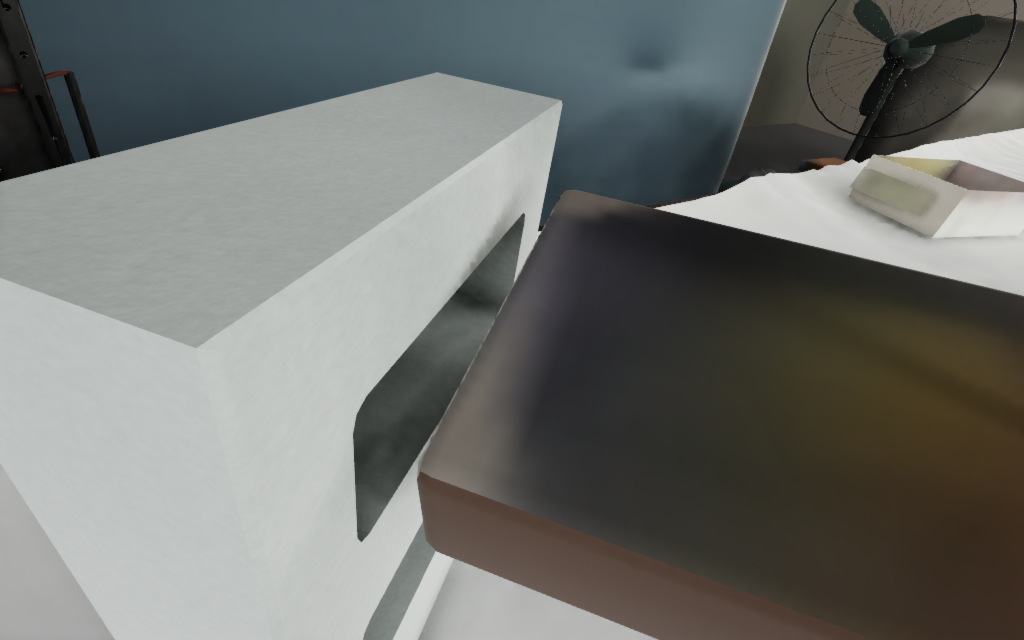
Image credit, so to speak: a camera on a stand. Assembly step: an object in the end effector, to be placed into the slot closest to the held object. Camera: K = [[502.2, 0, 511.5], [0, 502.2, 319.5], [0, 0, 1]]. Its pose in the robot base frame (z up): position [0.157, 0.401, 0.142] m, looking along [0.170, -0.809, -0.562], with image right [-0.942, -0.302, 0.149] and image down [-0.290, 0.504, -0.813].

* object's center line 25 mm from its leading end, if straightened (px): x=670, y=388
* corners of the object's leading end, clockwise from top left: x=562, y=184, x=549, y=271, x=420, y=547, x=406, y=470
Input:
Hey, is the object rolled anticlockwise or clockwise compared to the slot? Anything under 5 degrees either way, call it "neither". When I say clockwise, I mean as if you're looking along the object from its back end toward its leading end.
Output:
anticlockwise
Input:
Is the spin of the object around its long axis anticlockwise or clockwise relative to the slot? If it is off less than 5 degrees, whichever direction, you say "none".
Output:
anticlockwise
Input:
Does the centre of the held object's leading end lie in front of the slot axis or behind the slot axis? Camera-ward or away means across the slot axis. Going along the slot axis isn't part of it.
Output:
in front
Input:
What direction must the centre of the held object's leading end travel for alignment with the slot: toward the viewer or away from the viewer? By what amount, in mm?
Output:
6.8 mm away
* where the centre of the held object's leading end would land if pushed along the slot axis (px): x=456, y=320
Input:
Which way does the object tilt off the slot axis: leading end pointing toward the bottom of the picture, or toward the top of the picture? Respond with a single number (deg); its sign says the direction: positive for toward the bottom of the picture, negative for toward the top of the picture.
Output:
+1
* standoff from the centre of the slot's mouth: 7.6 mm
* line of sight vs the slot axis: 75 degrees
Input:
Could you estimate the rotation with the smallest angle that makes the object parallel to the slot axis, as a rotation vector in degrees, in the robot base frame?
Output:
[0, -1, 0]
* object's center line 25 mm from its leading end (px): x=671, y=386
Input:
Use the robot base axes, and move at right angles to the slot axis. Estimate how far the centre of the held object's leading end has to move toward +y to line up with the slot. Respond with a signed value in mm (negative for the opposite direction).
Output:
-3.5
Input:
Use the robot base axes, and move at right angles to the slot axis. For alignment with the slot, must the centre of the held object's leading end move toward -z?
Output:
yes
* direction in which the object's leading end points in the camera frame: [-0.94, -0.28, 0.19]
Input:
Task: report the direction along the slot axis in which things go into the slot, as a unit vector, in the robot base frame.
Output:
[1.00, 0.00, 0.00]
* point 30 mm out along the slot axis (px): x=641, y=399
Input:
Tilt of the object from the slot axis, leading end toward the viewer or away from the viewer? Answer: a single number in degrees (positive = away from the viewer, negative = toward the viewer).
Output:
+1
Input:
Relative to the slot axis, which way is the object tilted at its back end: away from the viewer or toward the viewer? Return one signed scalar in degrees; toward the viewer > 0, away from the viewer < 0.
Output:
+1
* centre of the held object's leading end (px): x=503, y=335
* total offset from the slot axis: 7.4 mm
